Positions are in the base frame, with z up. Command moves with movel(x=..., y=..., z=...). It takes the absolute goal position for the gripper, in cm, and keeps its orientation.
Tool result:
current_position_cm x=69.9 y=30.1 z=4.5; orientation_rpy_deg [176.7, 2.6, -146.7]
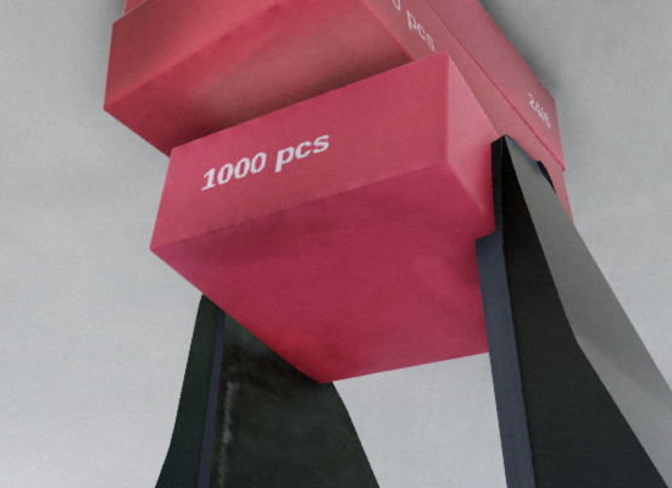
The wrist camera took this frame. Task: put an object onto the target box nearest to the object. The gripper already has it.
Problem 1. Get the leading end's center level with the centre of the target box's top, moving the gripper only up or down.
movel(x=69.9, y=30.1, z=3.7)
